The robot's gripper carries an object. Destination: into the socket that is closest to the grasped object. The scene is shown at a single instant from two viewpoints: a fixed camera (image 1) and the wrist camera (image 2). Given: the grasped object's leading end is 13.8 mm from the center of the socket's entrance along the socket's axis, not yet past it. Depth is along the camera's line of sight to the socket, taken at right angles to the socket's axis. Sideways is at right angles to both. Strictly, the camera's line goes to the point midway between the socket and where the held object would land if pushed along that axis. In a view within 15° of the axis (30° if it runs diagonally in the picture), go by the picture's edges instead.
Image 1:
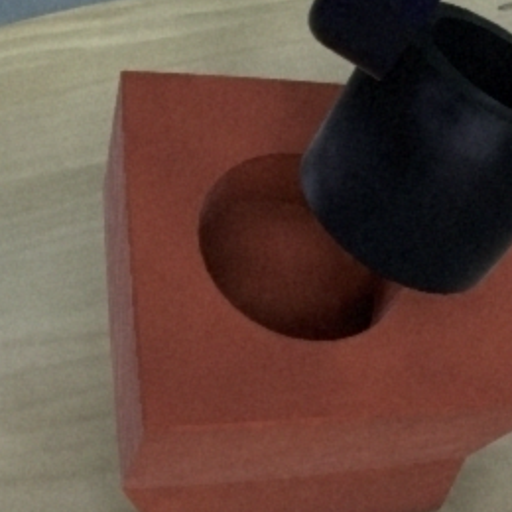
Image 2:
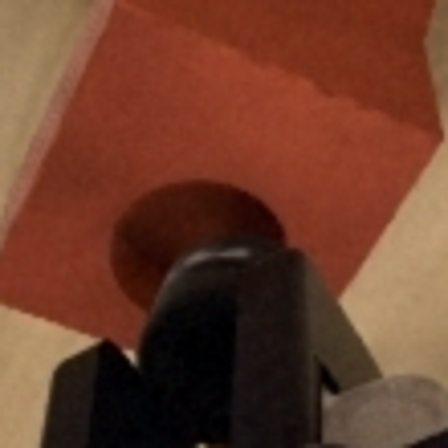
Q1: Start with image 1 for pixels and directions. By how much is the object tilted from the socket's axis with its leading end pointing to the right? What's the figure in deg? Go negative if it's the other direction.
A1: -1
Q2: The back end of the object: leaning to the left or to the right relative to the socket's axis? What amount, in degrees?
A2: right, 1°
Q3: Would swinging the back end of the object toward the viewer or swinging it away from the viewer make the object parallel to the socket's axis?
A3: toward
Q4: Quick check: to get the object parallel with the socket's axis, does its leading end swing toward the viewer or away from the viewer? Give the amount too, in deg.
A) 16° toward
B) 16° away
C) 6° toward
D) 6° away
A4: B
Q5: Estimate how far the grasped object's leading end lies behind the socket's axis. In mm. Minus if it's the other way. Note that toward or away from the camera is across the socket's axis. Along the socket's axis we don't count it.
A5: -0.8
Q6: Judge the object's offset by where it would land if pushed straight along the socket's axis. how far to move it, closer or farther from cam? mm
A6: farther, 0.8 mm
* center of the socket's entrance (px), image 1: [306, 240]
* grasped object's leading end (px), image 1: [400, 208]
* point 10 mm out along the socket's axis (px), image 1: [336, 189]
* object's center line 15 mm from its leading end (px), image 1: [488, 85]
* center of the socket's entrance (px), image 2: [199, 256]
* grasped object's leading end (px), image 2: [242, 312]
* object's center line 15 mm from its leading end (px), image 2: [226, 367]
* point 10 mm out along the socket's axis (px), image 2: [196, 304]
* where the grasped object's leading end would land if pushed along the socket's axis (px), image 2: [243, 245]
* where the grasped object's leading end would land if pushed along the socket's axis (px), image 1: [349, 276]
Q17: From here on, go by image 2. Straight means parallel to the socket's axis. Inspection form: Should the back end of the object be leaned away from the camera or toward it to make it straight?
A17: The back end should be leaned 14° away from the camera.
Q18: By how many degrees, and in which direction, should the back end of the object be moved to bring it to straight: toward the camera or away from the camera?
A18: 14°, away from the camera
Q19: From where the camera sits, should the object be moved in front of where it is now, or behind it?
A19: behind
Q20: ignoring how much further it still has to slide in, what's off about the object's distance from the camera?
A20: it's too close
